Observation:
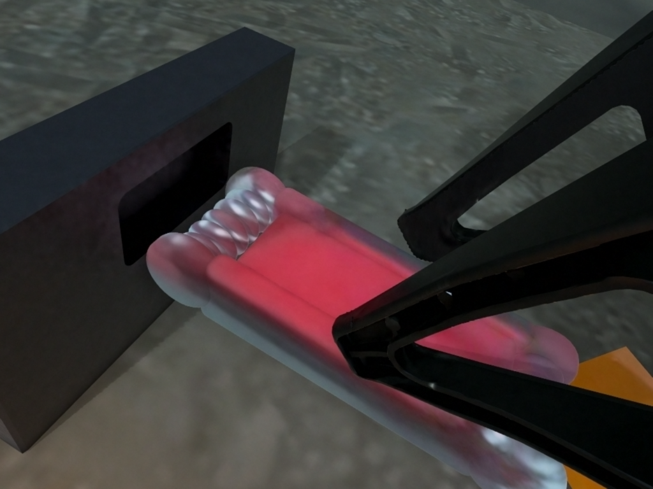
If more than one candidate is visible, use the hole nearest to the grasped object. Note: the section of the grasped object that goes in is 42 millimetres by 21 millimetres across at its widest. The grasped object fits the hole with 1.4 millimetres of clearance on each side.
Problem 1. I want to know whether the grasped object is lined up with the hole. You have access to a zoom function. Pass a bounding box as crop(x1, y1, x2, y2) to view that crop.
crop(110, 10, 450, 350)
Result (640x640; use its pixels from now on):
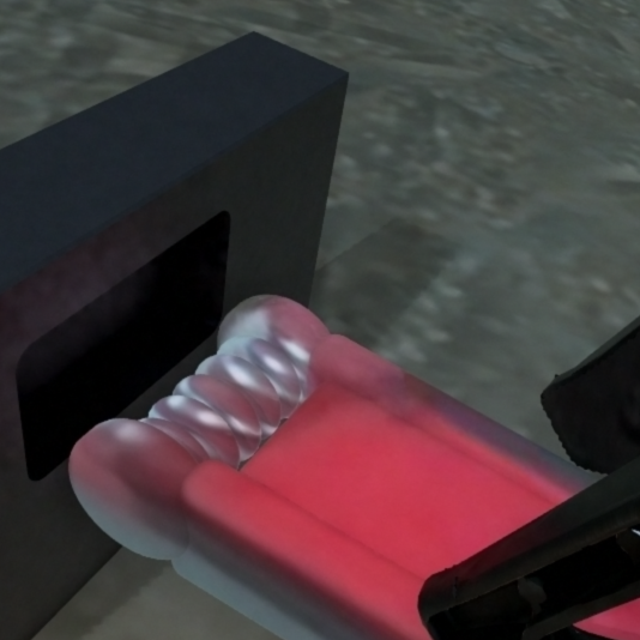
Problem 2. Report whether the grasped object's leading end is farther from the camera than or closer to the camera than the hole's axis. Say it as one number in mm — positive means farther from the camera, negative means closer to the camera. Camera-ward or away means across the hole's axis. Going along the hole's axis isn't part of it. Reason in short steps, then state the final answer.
Leading end at (158, 384), hole at (136, 338)
Gap along the axis ≈ 2.8 mm
Pushed straight in, it lands at (142, 376)
Its miss has a component of 23.0 px farther from the camera
Scale that way ≈ 3.23 px/mm
Offset = 23.0 / 3.23 = 7.1 mm
=> 7.1
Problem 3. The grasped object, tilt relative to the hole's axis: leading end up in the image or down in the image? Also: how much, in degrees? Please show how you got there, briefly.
Leading end at (158, 384)
50 mm back along its center line: (449, 554)
If it were straight, that would be at (456, 540)
The difference has a component of 16.3 px down in the image
At about 7.14 px/mm, that's 16.3 / 7.14 = 2.3 mm
Its back end leans asin(2.3 / 50) = 3° that way, so its leading end points up in the image
=> up, 3°
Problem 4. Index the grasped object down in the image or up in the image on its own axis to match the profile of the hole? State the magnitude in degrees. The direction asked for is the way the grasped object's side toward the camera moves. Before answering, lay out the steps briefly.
Across its leading end, its midline runs from (60, 468) to (236, 316)
Matched to the hole, that would run from (60, 465) to (236, 318)
So it's rolled about 1° down in the image
=> up, 1°
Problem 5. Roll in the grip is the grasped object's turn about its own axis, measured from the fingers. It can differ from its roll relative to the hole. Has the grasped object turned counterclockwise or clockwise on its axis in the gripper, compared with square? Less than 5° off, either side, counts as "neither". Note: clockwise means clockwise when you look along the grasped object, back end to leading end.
neither
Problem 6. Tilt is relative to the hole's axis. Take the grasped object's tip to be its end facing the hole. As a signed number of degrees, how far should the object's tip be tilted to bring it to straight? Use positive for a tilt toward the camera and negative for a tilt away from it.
-2°
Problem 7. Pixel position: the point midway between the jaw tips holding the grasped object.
(511, 519)
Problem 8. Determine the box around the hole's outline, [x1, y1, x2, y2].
[12, 203, 232, 490]
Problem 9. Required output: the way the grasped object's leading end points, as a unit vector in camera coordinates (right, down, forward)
[-0.86, -0.49, 0.13]
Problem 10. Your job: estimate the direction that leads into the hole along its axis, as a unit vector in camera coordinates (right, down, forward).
[-0.88, -0.45, 0.16]
